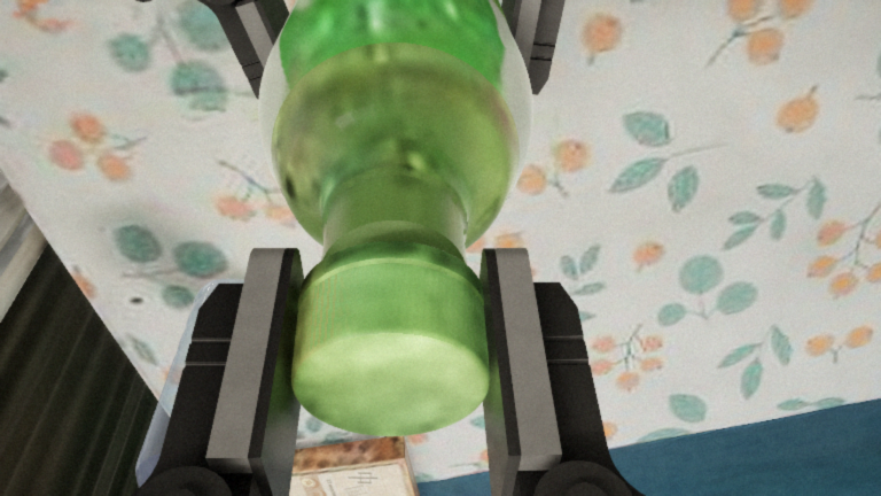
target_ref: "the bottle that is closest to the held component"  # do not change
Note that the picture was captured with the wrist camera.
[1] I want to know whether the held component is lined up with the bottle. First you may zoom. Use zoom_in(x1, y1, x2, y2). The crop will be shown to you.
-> zoom_in(260, 130, 540, 410)
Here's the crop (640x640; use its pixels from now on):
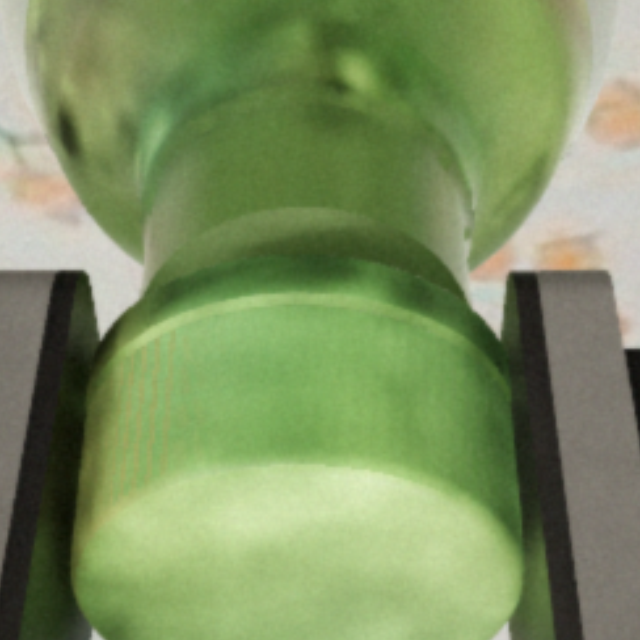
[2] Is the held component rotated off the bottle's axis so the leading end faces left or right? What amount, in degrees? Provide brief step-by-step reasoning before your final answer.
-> Leading end at (302, 394)
10 mm back along its center line: (300, 511)
If it were straight, that would be at (299, 493)
The difference has a component of 2.0 px right
At about 14.83 px/mm, that's 2.0 / 14.83 = 0.1 mm
Its rear end leans asin(0.1 / 10) = 1° that way, so its leading end points left
So: left, 1 degree
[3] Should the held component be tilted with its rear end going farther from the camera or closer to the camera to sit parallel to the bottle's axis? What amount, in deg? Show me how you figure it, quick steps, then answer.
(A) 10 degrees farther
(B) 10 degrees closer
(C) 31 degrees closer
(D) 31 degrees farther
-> If it were straight, the held component would be seen about 42° from end-on
It's seen about 52° from end-on
Its rear end leans 52 - 42 = 10° farther from the camera, so its leading end points closer to the camera
So: B
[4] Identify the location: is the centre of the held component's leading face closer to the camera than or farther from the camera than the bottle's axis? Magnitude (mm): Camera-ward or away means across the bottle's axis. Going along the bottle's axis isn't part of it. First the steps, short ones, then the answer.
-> Leading end at (302, 394), bottle at (305, 346)
Gap along the axis ≈ 5.1 mm
Pushed straight on, it lands at (303, 349)
Its miss has a component of 3.0 px farther from the camera
Scale that way ≈ 10.33 px/mm
Offset = 3.0 / 10.33 = 0.3 mm
So: farther, 0.3 mm
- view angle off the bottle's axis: 40 degrees
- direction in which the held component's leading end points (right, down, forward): [-0.03, -0.74, 0.67]
